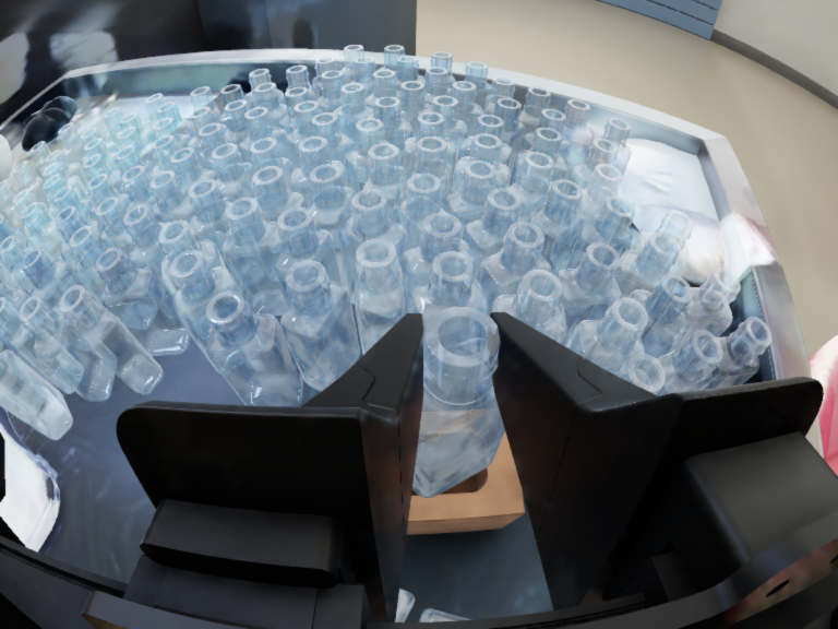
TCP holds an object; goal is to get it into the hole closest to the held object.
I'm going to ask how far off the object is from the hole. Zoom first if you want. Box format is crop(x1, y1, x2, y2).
crop(270, 230, 550, 510)
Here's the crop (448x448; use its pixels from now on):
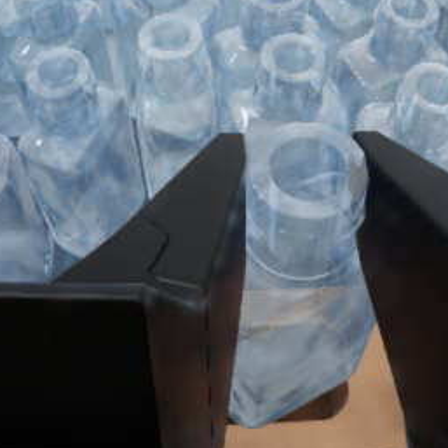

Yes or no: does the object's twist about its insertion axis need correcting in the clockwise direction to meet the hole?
Yes

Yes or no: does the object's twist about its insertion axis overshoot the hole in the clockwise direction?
No
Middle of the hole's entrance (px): (273, 373)
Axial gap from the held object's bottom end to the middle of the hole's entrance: 0.005 m

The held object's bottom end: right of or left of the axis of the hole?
Right

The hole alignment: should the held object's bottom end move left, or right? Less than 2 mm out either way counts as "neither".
neither
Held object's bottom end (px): (281, 368)
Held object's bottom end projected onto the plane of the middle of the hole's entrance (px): (279, 373)
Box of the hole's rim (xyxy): [198, 323, 348, 424]
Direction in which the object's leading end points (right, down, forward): [0.00, 0.64, 0.77]

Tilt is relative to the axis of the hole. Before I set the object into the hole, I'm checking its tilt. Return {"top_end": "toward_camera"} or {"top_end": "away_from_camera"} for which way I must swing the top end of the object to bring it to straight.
{"top_end": "toward_camera"}

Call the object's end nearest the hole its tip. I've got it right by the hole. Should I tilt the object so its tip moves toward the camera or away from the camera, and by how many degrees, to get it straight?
Tip away from the camera, 4°
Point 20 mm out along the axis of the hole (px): (279, 349)

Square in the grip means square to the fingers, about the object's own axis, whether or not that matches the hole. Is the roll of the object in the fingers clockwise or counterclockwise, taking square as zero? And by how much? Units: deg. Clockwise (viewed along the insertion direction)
Counterclockwise, 28 degrees

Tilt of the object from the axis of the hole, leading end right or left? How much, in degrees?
Right, 2 degrees
